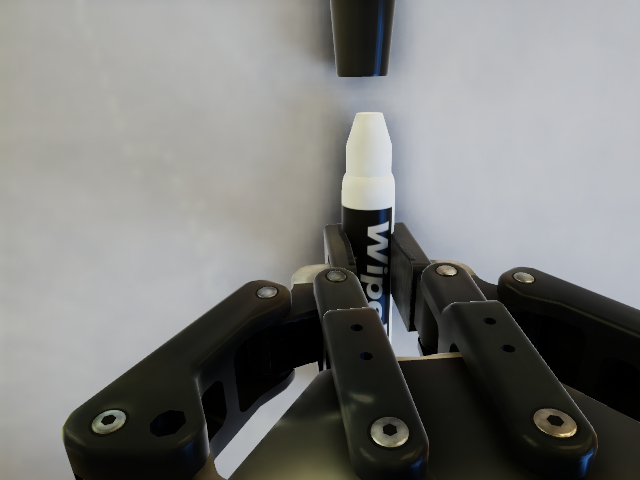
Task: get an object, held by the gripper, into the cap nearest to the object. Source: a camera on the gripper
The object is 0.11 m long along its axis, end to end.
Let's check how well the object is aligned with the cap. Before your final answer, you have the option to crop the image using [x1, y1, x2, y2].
[230, 20, 490, 280]
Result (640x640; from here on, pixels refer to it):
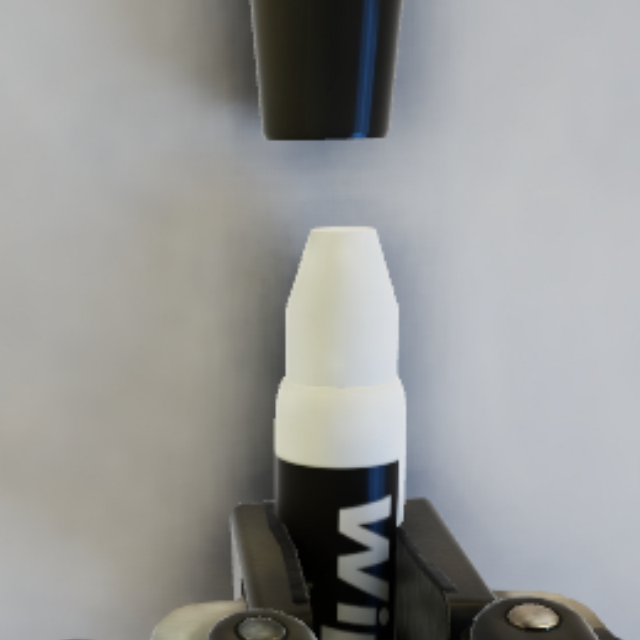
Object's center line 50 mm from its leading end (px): (336, 600)

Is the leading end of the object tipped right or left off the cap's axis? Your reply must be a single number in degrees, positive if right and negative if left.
0
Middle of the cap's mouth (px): (325, 135)

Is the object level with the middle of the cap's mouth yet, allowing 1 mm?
No
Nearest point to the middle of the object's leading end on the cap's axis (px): (324, 229)
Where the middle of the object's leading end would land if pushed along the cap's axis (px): (344, 134)
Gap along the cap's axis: 11.2 mm
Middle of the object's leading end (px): (343, 229)
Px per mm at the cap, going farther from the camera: 0.2
